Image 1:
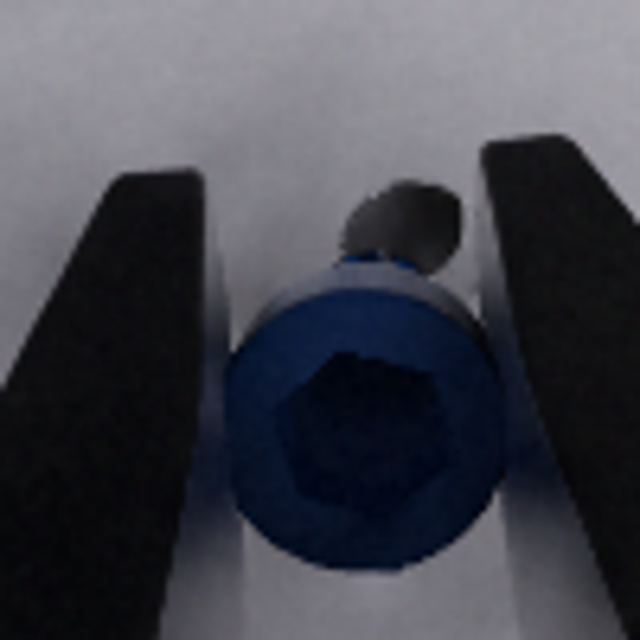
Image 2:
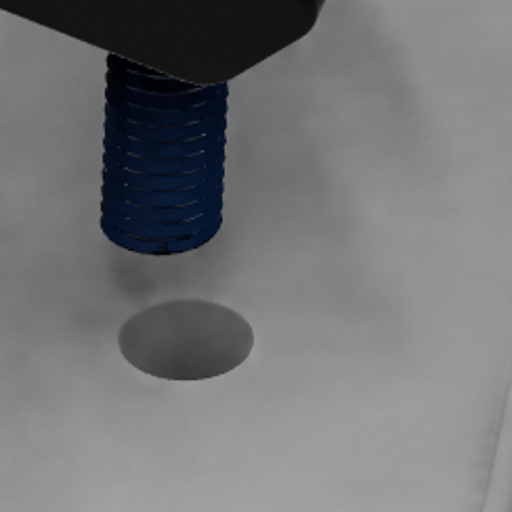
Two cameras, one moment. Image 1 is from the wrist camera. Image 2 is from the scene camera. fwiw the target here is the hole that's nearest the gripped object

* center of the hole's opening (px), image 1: [413, 253]
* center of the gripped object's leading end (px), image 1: [374, 319]
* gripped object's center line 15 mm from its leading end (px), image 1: [368, 372]
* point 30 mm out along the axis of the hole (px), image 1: [456, 363]
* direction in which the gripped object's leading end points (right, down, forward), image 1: [0.09, -0.03, 1.00]
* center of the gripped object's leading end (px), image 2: [160, 224]
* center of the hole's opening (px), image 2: [185, 337]
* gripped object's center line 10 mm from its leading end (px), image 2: [166, 99]
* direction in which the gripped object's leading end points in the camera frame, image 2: [-0.02, 0.82, 0.57]
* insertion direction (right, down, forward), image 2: [0.02, 0.79, 0.61]
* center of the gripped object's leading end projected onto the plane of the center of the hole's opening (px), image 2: [161, 307]
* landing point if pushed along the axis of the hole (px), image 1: [369, 296]
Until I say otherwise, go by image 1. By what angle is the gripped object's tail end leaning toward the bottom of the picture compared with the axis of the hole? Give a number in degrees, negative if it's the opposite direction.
-1
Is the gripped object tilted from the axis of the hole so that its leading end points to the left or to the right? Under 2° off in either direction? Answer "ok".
right
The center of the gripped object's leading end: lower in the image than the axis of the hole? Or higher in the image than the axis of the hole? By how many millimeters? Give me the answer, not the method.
2.7 mm lower
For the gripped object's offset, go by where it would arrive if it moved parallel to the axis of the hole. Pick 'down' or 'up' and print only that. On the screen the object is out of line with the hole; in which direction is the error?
down
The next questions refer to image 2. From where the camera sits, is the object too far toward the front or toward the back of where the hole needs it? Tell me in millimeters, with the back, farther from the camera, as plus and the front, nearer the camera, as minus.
+3.4 mm
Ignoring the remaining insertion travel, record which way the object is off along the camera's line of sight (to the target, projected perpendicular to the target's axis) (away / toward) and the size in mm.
Away, 3.4 mm
